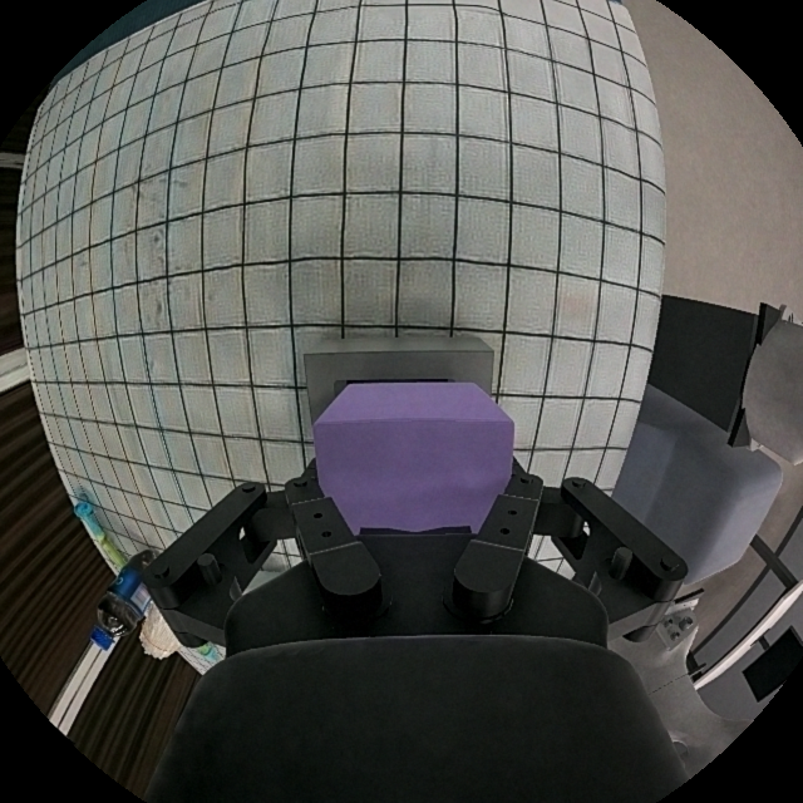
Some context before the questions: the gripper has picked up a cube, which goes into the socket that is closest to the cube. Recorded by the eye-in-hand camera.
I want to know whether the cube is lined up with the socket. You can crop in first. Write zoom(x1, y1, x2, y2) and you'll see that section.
zoom(270, 240, 570, 540)
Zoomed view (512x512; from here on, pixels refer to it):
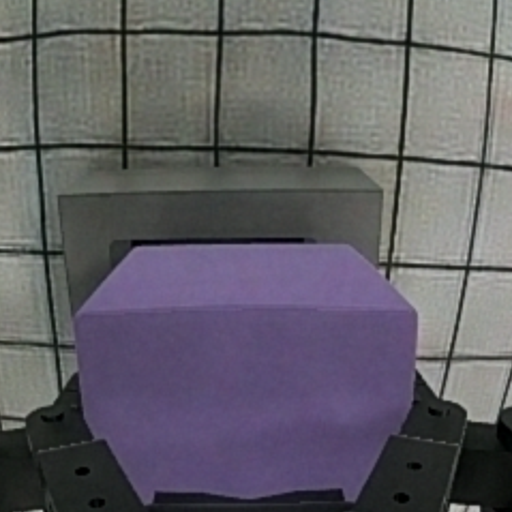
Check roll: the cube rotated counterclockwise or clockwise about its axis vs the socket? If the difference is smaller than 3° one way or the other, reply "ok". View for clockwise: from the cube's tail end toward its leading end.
ok
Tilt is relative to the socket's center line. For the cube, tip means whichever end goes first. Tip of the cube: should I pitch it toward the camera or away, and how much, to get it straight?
Toward, 7°
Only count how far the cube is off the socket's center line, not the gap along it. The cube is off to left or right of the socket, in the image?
Right
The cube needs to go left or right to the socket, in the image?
Left
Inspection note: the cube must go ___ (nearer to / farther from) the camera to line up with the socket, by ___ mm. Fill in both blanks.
Farther from, 4 mm
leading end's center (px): (244, 347)
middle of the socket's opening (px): (215, 332)
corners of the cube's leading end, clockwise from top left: (131, 245), (354, 241), (344, 434), (146, 437)
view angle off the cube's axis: 21°
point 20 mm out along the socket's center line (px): (212, 359)
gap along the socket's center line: 18 mm
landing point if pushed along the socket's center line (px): (244, 323)
